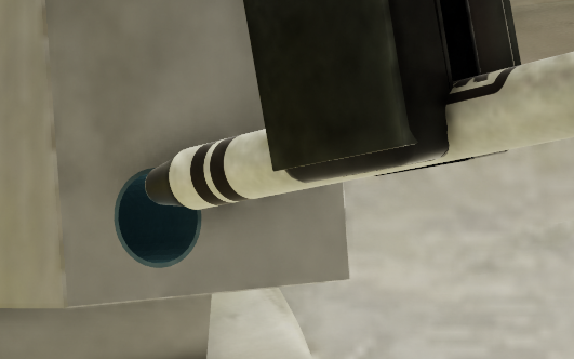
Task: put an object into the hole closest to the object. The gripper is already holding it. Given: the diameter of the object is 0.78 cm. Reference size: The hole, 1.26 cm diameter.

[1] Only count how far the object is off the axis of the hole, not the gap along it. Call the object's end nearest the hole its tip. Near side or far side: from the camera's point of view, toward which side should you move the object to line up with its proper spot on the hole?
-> Far side

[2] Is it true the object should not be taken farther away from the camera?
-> No

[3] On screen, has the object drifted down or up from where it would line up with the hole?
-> Up

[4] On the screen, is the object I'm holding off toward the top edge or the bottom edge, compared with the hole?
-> top

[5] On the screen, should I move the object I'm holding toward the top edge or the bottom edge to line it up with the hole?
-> bottom

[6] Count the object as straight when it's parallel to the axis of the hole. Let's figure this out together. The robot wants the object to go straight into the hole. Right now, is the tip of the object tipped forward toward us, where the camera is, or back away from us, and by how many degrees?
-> Forward toward us, 4.1 degrees.

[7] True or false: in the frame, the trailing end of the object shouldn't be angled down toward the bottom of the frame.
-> False

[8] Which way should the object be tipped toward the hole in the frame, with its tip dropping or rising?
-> rising
